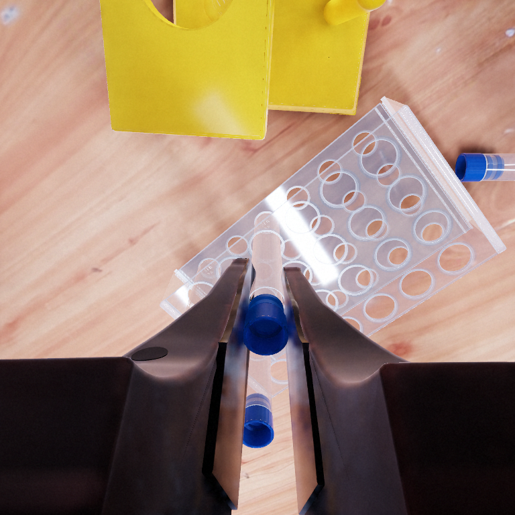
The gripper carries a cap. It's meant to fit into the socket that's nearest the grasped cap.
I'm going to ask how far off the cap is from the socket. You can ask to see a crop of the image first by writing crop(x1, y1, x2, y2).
crop(220, 260, 320, 360)
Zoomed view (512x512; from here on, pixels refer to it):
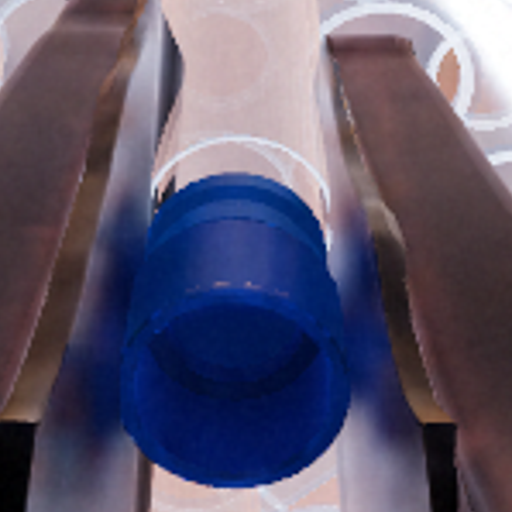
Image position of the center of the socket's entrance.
(238, 219)
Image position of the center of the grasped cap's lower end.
(235, 240)
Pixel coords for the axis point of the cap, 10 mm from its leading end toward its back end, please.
(233, 327)
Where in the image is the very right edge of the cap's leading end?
(325, 242)
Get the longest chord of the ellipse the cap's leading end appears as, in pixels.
178
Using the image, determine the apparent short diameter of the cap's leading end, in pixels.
155
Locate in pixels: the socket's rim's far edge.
(237, 296)
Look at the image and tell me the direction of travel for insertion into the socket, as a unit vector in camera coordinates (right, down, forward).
[0.03, -0.44, 0.90]
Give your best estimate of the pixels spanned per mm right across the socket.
15.9
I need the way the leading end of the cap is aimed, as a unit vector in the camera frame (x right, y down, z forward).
[0.03, -0.39, 0.92]
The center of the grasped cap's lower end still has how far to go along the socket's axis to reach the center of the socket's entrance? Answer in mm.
3 mm
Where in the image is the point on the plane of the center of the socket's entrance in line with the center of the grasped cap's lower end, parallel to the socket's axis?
(236, 211)
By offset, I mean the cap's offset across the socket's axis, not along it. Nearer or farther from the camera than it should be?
nearer
